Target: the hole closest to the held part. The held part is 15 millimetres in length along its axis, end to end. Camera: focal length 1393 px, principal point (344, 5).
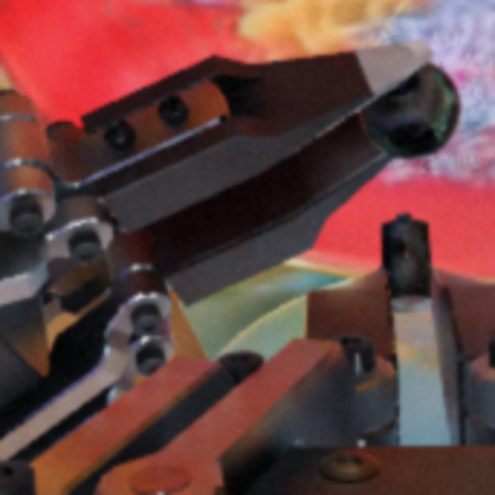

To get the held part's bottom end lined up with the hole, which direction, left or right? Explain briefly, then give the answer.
Leading end at (404, 214), hole at (411, 139)
Gap along the axis ≈ 15.6 mm
Pushed straight in, it lands at (401, 139)
Its miss has a component of 9.6 px left
Scale that way ≈ 5.73 px/mm
Offset = 9.6 / 5.73 = 1.7 mm
Answer: right

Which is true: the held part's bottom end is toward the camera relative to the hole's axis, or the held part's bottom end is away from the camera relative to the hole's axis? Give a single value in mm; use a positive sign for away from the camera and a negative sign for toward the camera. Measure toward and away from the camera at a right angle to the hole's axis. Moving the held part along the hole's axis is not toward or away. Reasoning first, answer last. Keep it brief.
Leading end at (404, 214), hole at (411, 139)
Gap along the axis ≈ 15.6 mm
Pushed straight in, it lands at (401, 139)
Its miss has a component of 0.8 px toward the camera
Scale that way ≈ 3.38 px/mm
Offset = 0.8 / 3.38 = 0.2 mm
Answer: -0.2

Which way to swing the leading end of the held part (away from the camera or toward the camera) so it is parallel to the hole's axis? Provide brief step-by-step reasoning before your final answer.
If it were straight, the held part would be seen about 57° from end-on
It's seen about 70° from end-on
Its tail end leans 70 - 57 = 13° away from the camera, so its leading end points toward the camera
Answer: away
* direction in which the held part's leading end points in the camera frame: [-0.03, -0.88, 0.48]
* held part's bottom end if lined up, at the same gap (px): (414, 215)
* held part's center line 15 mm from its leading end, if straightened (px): (406, 294)
